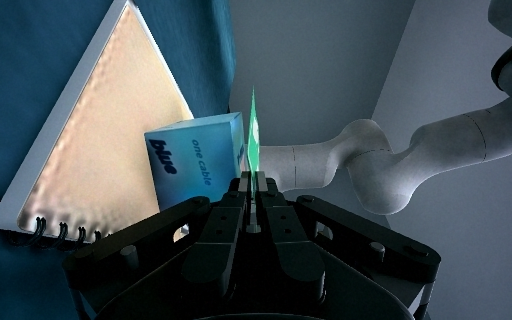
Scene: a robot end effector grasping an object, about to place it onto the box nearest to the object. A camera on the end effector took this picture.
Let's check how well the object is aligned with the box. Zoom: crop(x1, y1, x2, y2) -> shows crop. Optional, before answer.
crop(150, 90, 370, 310)
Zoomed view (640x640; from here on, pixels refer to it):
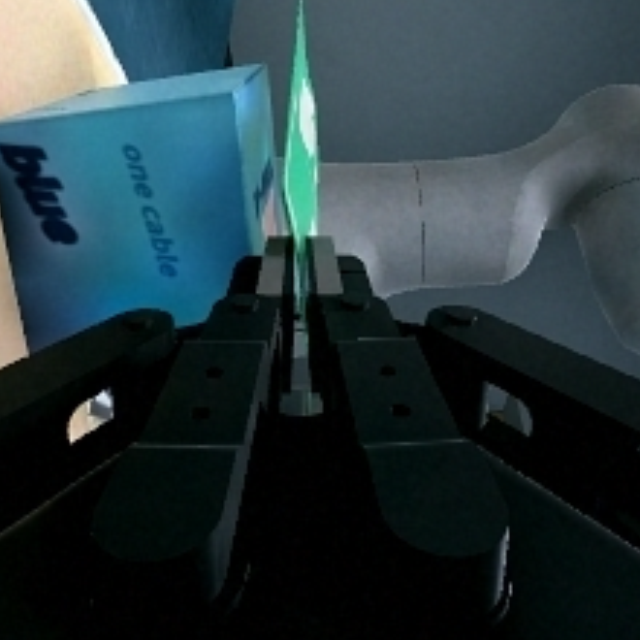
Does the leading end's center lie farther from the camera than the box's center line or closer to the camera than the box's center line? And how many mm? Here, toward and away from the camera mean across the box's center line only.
Can't tell exactly from this view: somewhere between 4.0 mm closer and 25.0 mm farther. A closer look or another angle would help.
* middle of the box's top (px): (266, 192)
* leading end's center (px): (287, 193)
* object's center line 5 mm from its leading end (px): (303, 192)
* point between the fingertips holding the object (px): (299, 283)
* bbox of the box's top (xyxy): [235, 62, 284, 361]
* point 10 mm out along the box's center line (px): (297, 191)
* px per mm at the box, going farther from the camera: 0.4
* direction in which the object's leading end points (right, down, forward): [-1.00, 0.03, 0.06]
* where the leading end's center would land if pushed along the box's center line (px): (266, 194)
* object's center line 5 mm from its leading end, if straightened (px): (303, 192)
